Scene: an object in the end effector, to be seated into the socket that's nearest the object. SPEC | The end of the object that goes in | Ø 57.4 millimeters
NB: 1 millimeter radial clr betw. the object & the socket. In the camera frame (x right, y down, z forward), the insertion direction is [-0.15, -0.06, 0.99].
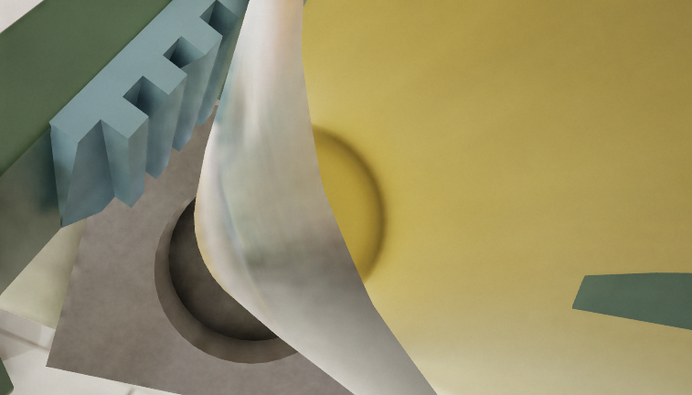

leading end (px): (294, 218)
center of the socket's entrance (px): (254, 270)
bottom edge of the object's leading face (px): (298, 313)
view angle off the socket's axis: 12°
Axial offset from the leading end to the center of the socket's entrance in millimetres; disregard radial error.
Unclear when looking along the axis: about 1 to 18 mm. A look from the side would help.
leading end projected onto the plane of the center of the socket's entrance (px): (293, 215)
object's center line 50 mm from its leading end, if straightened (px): (304, 244)
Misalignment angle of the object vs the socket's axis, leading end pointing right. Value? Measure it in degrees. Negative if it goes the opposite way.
-11
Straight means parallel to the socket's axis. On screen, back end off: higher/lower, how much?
Higher, 9°
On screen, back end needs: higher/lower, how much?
Lower, 9°
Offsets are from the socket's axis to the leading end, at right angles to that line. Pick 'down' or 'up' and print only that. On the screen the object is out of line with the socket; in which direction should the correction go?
down
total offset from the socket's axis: 20.8 mm
